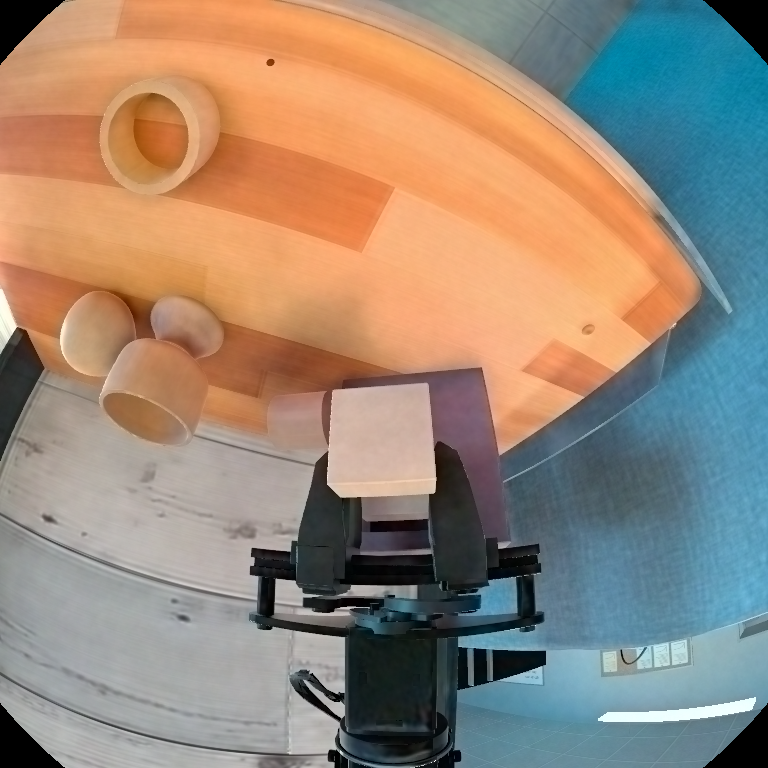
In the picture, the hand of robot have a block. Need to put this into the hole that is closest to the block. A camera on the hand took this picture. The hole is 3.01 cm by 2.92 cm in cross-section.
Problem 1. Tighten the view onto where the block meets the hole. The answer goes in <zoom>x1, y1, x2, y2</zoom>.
<zoom>310, 360, 540, 590</zoom>
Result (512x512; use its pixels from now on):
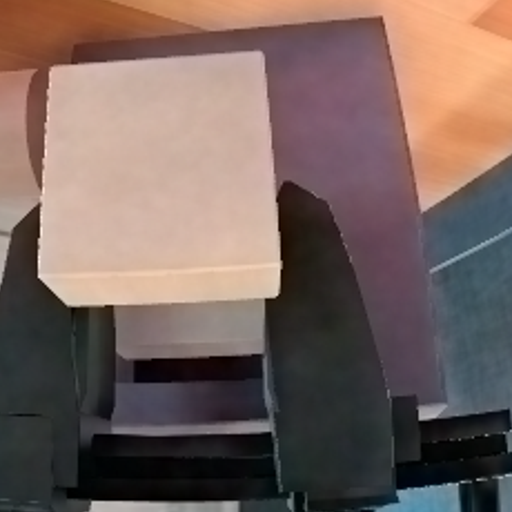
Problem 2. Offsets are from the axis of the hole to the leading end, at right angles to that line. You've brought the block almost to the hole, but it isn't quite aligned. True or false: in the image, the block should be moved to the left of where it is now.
True
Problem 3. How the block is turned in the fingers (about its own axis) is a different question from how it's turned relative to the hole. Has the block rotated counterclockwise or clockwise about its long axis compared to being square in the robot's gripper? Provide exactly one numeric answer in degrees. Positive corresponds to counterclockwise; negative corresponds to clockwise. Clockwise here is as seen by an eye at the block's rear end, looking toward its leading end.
1
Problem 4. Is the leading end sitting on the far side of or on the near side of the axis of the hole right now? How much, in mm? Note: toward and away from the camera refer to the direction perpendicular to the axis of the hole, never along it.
Far side, 2.6 mm
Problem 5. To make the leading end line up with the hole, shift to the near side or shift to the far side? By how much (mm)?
Near side, 2.6 mm
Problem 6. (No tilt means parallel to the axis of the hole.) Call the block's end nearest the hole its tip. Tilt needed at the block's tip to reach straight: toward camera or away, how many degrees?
Toward, 6°
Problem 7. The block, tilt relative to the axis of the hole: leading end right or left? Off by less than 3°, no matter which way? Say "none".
none
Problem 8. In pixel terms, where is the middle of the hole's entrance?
(184,308)
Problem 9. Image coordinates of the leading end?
(196,284)
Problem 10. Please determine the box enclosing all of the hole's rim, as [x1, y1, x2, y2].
[109, 234, 262, 383]
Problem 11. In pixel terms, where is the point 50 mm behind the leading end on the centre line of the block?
(166,192)
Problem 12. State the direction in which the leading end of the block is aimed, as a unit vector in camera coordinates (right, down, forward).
[0.12, 0.52, 0.84]
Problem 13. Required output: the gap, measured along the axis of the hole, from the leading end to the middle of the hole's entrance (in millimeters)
3.6 mm
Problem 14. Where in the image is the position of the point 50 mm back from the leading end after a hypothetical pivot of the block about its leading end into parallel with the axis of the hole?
(153,160)
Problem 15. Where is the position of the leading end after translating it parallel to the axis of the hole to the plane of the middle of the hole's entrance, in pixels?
(198,290)
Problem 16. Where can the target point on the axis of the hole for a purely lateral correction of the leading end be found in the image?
(182,303)
